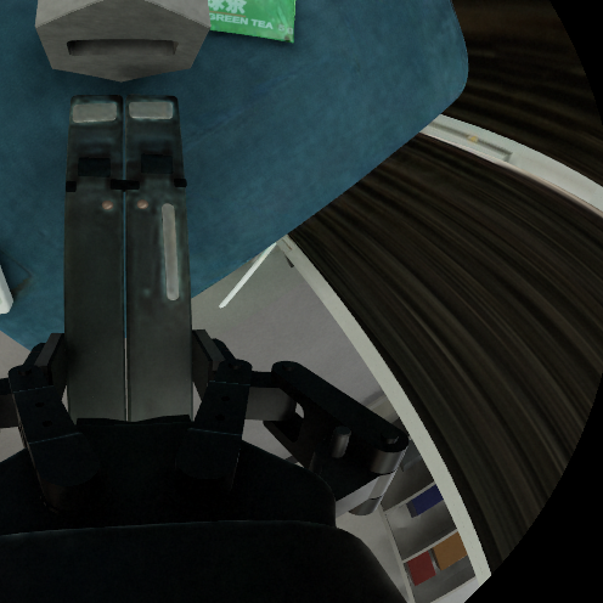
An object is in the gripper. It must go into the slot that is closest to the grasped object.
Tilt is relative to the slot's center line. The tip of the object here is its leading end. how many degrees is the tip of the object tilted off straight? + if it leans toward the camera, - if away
-14°
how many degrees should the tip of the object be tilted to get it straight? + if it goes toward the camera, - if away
+14°
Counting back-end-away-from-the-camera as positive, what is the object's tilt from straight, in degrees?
-14 degrees
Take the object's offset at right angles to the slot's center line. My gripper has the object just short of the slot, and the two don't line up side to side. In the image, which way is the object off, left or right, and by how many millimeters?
Right, 1.0 mm
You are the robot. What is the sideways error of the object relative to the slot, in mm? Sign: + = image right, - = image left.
+1.0 mm
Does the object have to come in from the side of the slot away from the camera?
Yes
